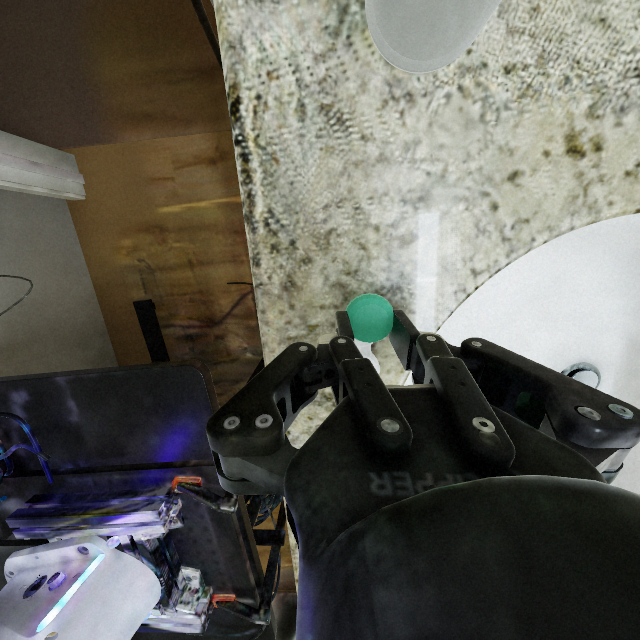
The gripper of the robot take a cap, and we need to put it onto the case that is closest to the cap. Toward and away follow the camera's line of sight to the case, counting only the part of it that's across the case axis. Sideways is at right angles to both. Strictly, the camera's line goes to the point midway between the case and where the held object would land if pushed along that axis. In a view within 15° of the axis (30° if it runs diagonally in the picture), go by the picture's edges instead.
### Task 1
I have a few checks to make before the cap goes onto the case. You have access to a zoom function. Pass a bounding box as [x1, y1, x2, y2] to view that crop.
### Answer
[320, 250, 460, 390]
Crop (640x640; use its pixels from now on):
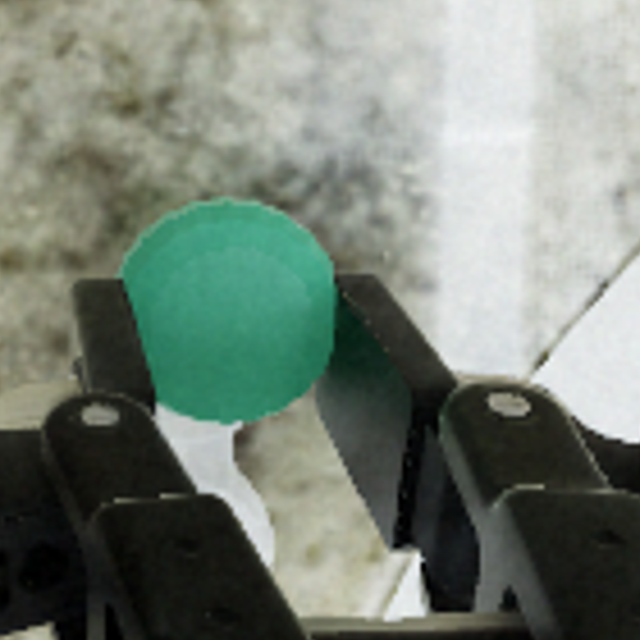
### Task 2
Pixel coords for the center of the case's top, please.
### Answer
(184, 364)
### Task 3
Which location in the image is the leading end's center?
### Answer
(221, 307)
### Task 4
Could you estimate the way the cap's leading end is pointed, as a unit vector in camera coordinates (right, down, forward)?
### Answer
[0.05, -0.27, 0.96]
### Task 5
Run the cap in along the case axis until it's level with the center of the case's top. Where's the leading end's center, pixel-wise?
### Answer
(214, 292)
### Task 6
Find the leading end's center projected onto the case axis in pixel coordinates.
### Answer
(189, 382)
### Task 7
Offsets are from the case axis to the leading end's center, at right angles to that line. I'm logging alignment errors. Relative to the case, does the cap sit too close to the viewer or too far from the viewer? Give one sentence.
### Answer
It sits too close to the viewer.
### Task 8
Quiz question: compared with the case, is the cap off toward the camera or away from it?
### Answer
Toward it
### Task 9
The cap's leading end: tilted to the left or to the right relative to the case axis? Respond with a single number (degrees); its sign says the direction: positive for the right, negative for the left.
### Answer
-1
